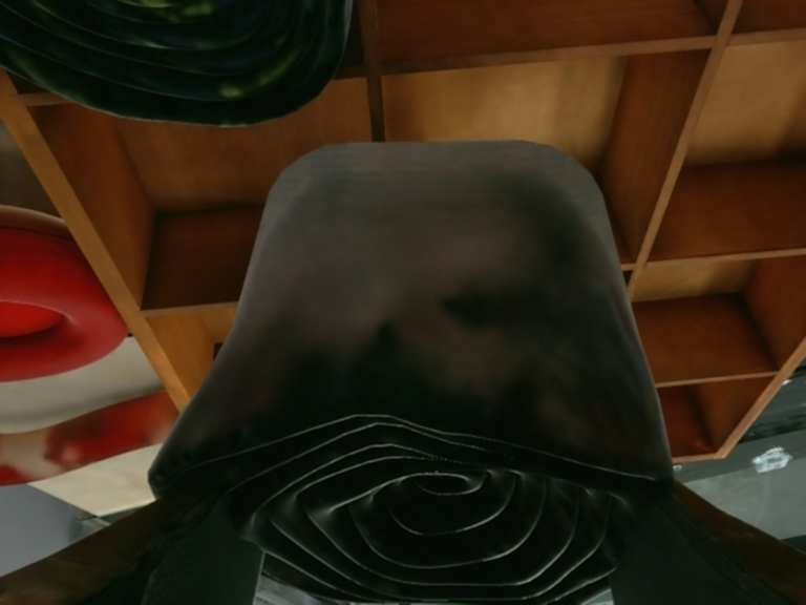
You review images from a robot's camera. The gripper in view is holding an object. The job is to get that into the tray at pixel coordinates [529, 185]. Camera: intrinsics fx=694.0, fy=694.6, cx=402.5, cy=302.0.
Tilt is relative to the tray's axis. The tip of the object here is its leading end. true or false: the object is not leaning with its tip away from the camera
false
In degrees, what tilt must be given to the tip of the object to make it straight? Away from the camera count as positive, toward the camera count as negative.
-6.6°
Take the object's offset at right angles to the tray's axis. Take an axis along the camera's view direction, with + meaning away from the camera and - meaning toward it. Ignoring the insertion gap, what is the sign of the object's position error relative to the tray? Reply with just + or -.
-
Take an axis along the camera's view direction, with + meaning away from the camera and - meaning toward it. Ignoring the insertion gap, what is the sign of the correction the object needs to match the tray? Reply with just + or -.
+
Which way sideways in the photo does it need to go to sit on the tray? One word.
right
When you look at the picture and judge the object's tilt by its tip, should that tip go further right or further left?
The tip should go further left.
